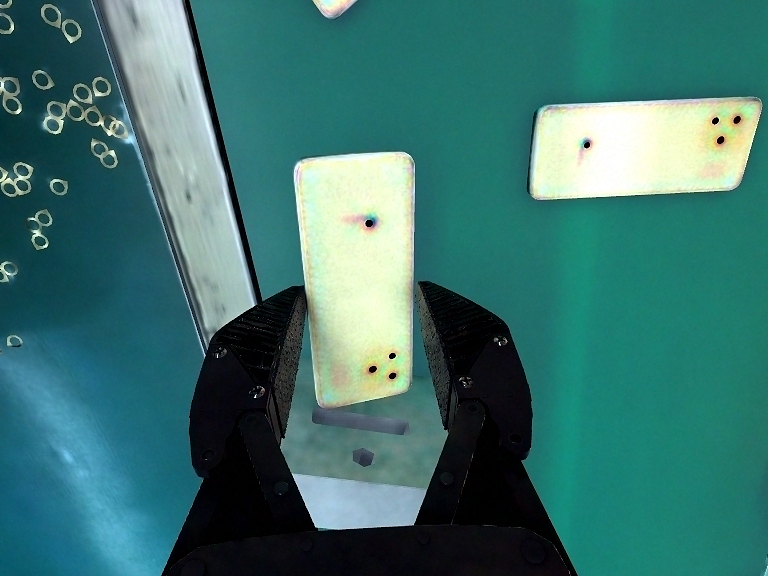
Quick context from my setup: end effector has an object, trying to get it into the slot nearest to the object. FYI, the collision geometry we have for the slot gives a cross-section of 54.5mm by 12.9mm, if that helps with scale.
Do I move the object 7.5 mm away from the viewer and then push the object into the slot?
Not yet. Swing the object's back end 14 degrees to the right and 5 degrees away from the viewer, pivoting on its leading end. Turn it 13 degrees clockwise, as seen from its back end. Then make that move, and slide it straight in.
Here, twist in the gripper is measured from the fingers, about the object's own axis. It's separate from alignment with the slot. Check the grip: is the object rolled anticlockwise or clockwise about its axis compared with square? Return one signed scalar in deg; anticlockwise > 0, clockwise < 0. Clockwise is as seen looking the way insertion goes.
14
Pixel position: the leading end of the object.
(365, 397)
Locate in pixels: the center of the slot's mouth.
(361, 421)
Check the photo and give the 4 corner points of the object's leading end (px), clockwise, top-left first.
(320, 401), (404, 384), (409, 393), (322, 411)
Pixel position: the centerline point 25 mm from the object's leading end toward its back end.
(363, 357)
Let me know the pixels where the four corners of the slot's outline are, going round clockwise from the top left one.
(312, 407), (408, 420), (411, 436), (311, 423)
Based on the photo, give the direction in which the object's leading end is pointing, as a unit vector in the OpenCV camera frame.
[0.02, 0.90, 0.44]
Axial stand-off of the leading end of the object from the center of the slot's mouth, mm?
21.5 mm
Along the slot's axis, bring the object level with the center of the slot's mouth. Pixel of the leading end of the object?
(356, 429)
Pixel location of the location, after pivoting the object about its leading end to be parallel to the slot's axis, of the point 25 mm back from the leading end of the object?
(376, 356)
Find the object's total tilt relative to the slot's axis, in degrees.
15
